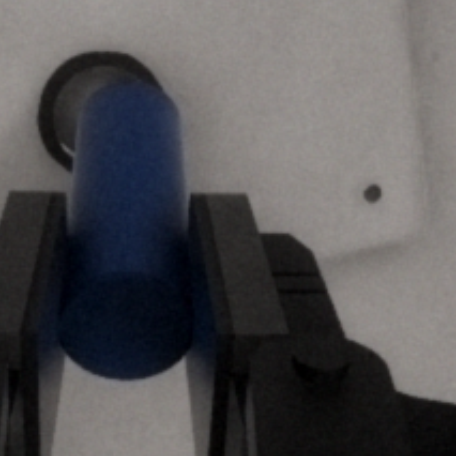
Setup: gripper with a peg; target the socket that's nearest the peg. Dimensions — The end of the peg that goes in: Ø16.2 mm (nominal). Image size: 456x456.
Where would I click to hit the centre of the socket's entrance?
[103, 116]
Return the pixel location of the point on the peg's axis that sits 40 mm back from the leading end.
[126, 278]
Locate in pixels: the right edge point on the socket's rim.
[154, 116]
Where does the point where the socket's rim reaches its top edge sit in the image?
[104, 65]
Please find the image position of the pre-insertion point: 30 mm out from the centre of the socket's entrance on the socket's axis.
[136, 153]
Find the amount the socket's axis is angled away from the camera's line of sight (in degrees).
13.0 degrees
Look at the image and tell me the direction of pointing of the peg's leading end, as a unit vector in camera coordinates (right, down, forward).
[0.09, -0.54, 0.84]
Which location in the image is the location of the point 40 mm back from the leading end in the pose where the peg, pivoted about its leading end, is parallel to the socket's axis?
[188, 187]
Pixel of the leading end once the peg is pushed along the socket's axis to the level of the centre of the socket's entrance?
[116, 113]
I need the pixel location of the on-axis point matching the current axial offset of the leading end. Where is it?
[115, 130]
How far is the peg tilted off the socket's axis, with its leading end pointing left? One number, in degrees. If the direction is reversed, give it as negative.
-9.6
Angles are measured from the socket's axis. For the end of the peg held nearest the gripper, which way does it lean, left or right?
left
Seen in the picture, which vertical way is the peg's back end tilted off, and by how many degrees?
Down, 17.3°
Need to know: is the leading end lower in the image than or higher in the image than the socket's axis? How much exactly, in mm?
higher, 0.6 mm
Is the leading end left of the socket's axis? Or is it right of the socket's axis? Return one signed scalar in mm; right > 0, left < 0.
+2.1
